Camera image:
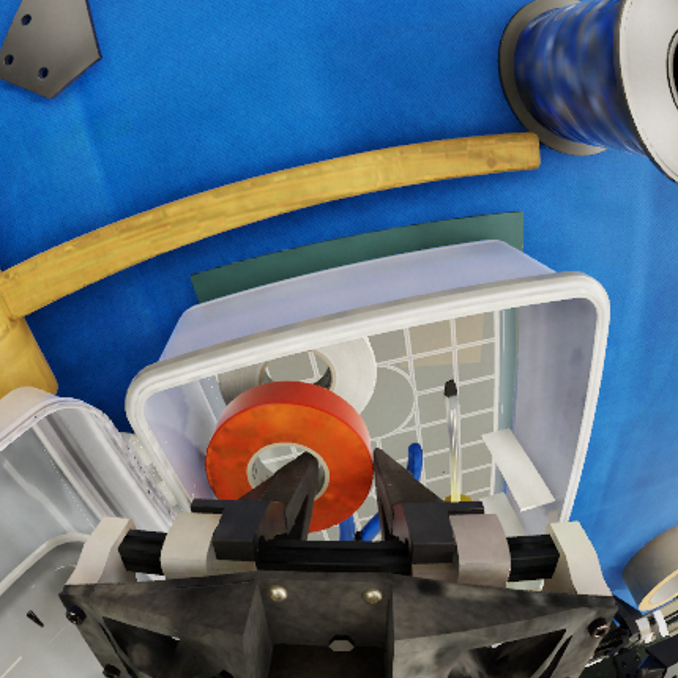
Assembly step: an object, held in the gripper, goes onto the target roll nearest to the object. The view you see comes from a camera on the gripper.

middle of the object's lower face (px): (291, 450)
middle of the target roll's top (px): (297, 380)
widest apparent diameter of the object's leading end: 157 px
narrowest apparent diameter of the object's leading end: 127 px
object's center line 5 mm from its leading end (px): (290, 457)
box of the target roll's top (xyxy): [217, 307, 377, 441]
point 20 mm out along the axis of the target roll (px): (299, 406)
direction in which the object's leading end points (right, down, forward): [0.00, -0.52, 0.85]
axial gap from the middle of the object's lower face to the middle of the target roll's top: 17.7 mm
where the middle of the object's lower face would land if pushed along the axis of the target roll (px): (290, 427)
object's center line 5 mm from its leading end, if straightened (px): (291, 458)
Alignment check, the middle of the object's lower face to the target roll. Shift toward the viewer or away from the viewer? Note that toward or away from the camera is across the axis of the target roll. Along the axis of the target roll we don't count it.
toward
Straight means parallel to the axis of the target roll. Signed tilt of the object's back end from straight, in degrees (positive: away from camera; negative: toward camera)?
-5.3°
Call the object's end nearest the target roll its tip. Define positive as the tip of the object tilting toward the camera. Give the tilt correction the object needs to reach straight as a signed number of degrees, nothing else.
5.3
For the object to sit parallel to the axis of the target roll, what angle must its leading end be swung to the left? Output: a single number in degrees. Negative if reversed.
6.2
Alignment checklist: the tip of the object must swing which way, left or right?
left
